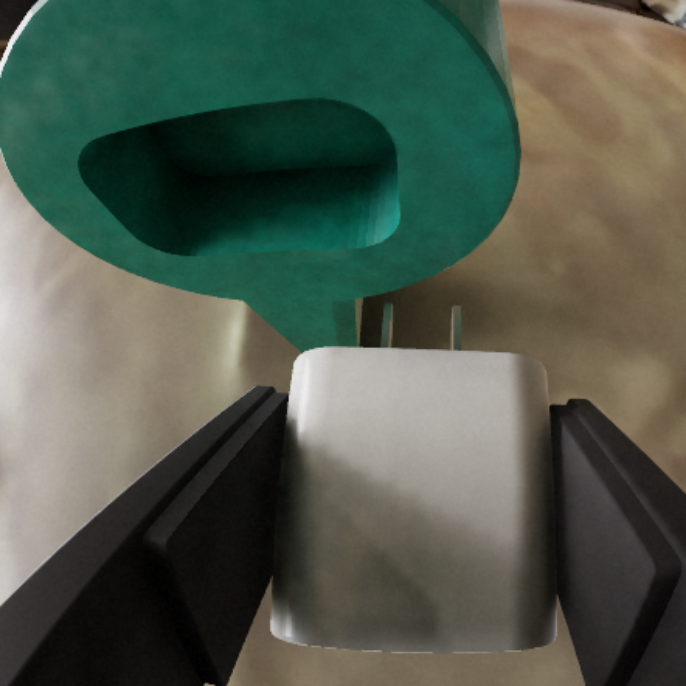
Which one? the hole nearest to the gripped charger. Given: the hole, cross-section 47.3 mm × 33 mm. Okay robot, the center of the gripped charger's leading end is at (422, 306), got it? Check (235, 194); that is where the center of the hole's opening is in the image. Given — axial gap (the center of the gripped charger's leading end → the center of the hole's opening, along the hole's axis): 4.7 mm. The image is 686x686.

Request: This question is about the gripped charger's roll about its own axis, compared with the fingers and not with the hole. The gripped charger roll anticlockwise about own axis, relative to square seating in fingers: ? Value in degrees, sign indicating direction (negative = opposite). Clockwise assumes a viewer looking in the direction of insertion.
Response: -1
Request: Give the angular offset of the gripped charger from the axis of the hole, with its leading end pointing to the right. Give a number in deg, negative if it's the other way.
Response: 2
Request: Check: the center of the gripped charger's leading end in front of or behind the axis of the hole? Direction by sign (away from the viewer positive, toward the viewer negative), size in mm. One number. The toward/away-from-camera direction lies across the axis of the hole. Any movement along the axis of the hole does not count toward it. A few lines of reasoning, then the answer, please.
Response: Leading end at (422, 306), hole at (235, 194)
Gap along the axis ≈ 4.7 mm
Pushed straight in, it lands at (423, 285)
Its miss has a component of 71.9 px away from the viewer
Scale that way ≈ 3.11 px/mm
Offset = 71.9 / 3.11 = 23.1 mm
Final answer: 23.1
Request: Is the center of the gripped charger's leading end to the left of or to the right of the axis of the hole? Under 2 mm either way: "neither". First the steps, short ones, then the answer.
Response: Leading end at (422, 306), hole at (235, 194)
Gap along the axis ≈ 4.7 mm
Pushed straight in, it lands at (423, 285)
Its miss has a component of 197.9 px to the right
Scale that way ≈ 5.97 px/mm
Offset = 197.9 / 5.97 = 33.1 mm
Final answer: Right
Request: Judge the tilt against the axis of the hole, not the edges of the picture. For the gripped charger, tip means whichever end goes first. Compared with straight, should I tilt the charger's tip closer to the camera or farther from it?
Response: Closer to the camera.
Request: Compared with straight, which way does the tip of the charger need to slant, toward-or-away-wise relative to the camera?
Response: Toward the camera
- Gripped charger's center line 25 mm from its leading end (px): (418, 433)
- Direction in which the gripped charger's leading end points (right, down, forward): [0.01, -0.93, 0.37]
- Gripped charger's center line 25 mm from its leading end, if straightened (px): (419, 438)
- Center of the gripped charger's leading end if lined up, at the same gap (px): (228, 220)
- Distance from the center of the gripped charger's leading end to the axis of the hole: 40.4 mm
